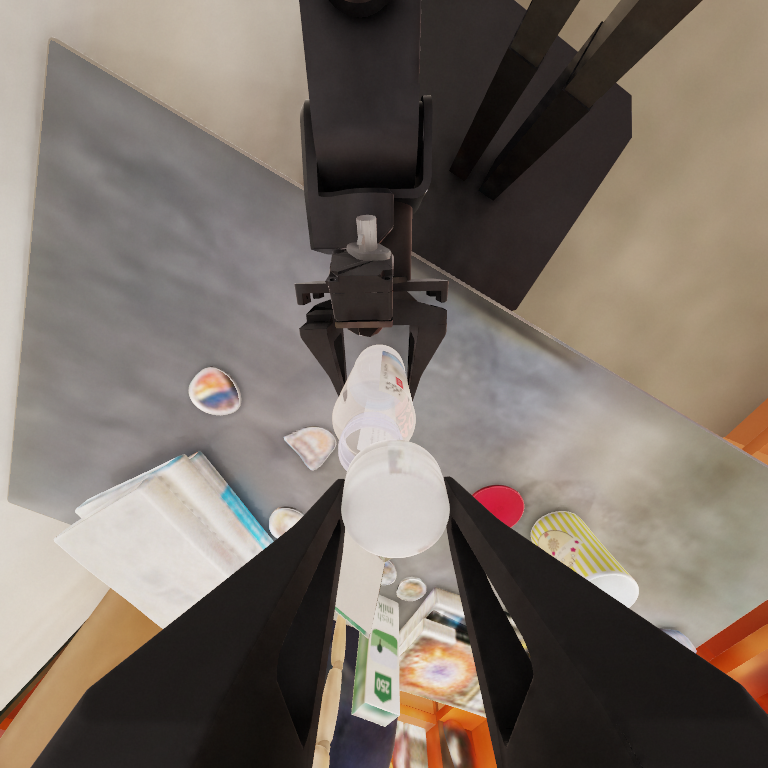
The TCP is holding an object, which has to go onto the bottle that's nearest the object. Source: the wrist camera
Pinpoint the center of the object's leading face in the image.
(393, 482)

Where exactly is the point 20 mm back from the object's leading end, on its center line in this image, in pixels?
(395, 515)

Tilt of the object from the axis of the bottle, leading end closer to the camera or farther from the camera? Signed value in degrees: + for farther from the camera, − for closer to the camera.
5

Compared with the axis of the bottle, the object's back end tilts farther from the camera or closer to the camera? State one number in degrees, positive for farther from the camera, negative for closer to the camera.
-5

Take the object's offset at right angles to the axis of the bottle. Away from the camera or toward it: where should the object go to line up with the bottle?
Away from it

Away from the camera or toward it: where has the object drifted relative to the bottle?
Toward it

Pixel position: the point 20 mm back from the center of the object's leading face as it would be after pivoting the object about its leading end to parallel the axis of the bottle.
(395, 519)

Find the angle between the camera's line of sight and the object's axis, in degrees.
34°

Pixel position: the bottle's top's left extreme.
(338, 453)

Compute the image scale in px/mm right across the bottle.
1.9

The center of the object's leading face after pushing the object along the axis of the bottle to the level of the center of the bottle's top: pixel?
(392, 448)

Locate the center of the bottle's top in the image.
(370, 454)
